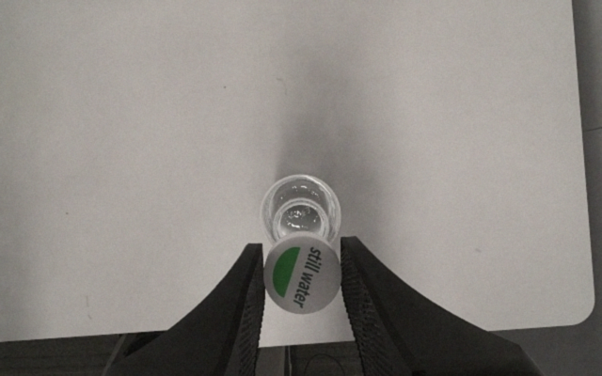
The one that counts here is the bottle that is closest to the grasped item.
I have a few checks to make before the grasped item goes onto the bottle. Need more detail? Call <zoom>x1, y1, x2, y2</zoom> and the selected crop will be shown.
<zoom>190, 156, 410, 376</zoom>
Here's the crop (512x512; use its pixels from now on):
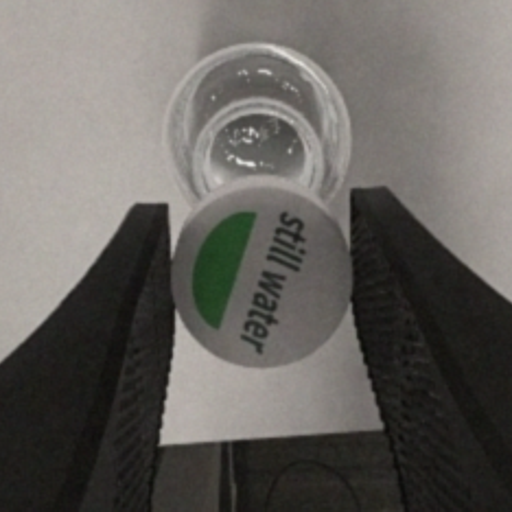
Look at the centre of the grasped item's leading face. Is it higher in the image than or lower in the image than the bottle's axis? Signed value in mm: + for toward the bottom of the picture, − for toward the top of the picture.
+15
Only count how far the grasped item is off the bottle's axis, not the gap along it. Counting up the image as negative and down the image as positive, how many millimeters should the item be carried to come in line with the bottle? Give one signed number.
-15 mm
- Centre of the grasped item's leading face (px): [261, 259]
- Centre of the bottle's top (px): [258, 167]
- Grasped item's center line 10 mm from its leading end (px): [261, 275]
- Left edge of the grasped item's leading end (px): [176, 259]
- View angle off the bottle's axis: 7°
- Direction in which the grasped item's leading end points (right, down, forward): [0.00, -0.01, 1.00]
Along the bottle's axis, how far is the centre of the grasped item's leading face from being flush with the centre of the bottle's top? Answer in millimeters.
Hard to tell when looking along the axis: probably 9 to 24 mm. A look from the side would settle it.
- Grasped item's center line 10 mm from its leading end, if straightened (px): [262, 274]
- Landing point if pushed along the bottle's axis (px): [260, 244]
